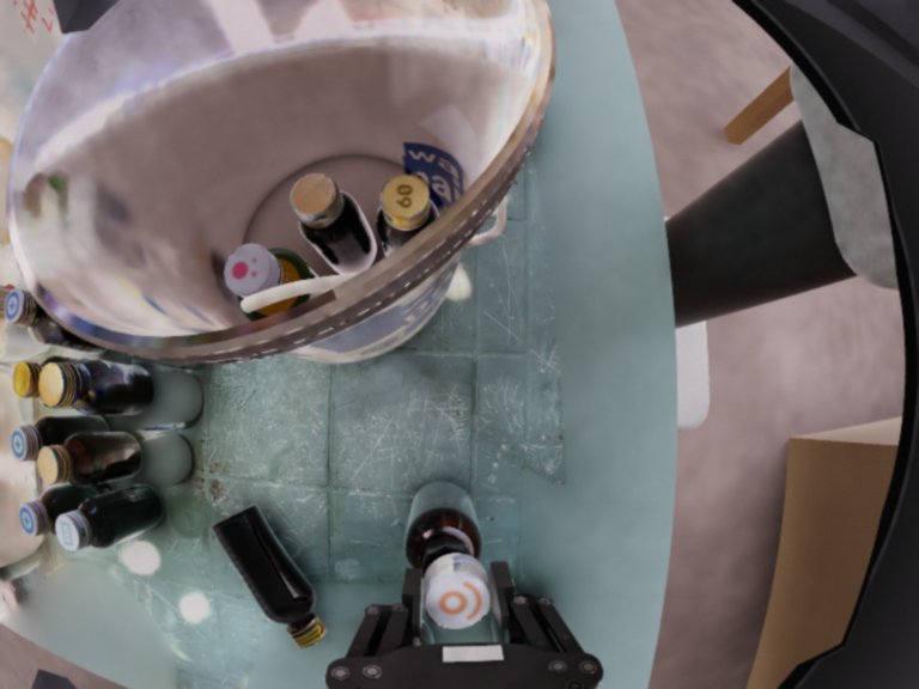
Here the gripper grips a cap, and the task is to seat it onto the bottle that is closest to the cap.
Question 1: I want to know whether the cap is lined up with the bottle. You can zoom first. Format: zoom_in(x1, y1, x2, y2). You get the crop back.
zoom_in(370, 520, 500, 650)
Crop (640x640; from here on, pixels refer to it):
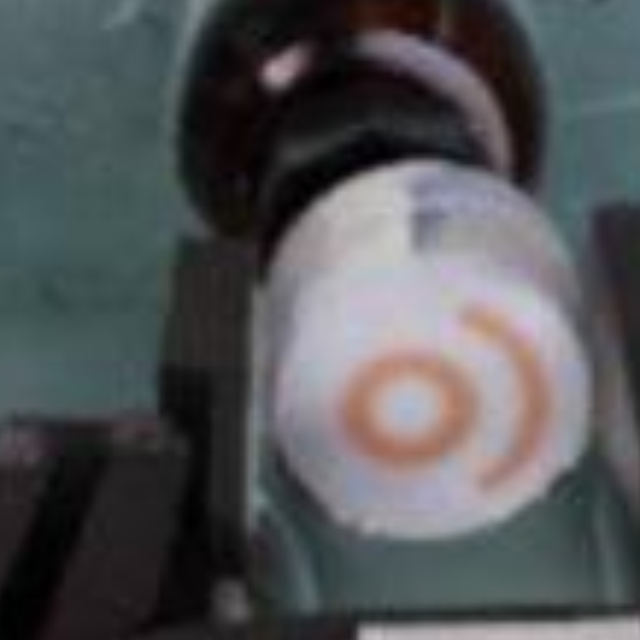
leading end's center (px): (418, 309)
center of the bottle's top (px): (383, 246)
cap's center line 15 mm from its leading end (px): (427, 377)
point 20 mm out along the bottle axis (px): (391, 328)
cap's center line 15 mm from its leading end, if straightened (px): (427, 377)
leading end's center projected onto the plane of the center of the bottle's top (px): (412, 259)
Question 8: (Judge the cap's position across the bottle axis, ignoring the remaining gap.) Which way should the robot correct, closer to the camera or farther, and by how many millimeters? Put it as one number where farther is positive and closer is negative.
-2 mm
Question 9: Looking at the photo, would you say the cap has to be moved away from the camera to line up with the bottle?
No
